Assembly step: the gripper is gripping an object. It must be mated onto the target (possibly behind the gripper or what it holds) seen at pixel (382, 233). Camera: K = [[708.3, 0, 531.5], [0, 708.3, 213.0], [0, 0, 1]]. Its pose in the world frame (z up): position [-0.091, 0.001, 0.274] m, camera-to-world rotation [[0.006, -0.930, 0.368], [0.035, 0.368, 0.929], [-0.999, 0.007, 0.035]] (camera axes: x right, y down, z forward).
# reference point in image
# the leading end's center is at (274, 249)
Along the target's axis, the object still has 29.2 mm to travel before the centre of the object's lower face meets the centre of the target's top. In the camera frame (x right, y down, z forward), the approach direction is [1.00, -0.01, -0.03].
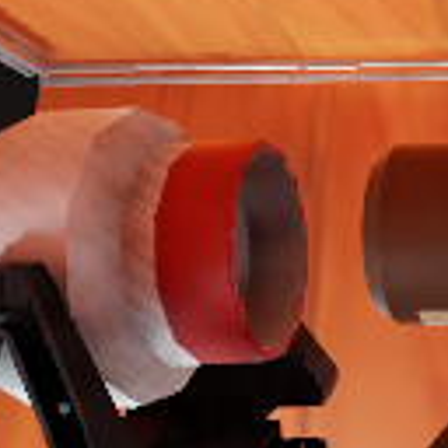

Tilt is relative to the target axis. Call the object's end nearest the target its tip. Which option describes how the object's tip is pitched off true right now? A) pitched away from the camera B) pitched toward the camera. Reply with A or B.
A
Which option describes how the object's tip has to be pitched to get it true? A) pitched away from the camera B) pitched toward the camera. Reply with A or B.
B
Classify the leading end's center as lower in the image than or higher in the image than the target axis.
lower
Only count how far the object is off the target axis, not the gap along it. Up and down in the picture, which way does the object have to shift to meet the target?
Up
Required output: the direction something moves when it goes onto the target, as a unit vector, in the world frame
[0.00, 0.00, -1.00]
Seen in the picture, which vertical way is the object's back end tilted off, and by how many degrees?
Down, 3°
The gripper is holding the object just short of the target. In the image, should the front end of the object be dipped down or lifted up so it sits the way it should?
down
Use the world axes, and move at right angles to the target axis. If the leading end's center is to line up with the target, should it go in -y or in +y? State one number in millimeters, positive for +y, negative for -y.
-4.1
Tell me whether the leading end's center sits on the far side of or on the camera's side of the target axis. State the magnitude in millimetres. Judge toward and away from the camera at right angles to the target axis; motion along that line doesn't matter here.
Can't tell exactly from this view: probably between 3.0 mm to the camera's side and 13.0 mm to the far side. A closer look or another angle would help.
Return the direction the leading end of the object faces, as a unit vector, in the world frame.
[0.06, 0.03, -1.00]
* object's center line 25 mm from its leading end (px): (178, 253)
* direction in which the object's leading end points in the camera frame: [1.00, -0.05, 0.01]
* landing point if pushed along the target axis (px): (384, 248)
